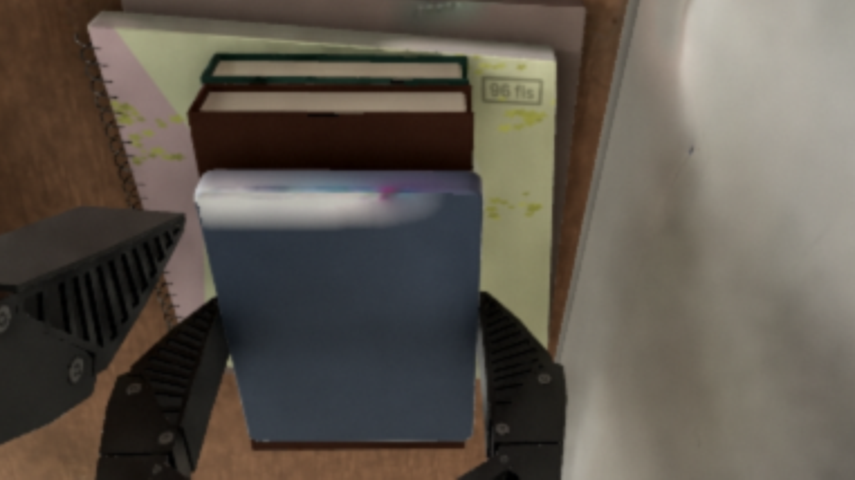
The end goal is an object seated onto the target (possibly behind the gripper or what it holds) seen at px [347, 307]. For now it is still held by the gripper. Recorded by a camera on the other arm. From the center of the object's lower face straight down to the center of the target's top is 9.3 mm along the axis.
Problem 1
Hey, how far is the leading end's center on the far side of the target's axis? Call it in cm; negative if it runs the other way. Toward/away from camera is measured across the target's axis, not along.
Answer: -0.75
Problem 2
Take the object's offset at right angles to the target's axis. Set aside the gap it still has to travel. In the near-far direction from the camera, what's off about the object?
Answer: It's too near the camera.
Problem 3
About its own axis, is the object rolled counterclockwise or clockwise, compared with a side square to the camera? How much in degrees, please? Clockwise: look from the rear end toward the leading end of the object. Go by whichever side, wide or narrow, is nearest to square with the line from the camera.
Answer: 9° counterclockwise
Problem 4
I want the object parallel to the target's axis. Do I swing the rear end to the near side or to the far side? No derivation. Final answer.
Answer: near side
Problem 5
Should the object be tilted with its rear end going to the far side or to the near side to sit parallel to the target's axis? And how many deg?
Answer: 4° to the near side
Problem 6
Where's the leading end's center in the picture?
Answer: [354, 310]
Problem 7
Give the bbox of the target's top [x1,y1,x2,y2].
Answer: [184, 111, 475, 452]
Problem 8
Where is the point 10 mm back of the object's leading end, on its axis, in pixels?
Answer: [352, 328]
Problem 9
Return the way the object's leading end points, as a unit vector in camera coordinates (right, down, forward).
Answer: [-0.02, -0.58, 0.81]
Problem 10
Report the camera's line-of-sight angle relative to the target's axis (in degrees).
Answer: 43
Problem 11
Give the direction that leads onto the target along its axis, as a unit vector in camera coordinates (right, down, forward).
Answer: [-0.02, -0.53, 0.85]
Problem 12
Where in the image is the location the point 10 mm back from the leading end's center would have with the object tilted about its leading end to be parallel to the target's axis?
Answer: [352, 326]
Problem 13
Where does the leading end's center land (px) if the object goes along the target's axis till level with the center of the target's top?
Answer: [356, 295]
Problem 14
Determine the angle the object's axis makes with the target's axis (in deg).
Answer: 4
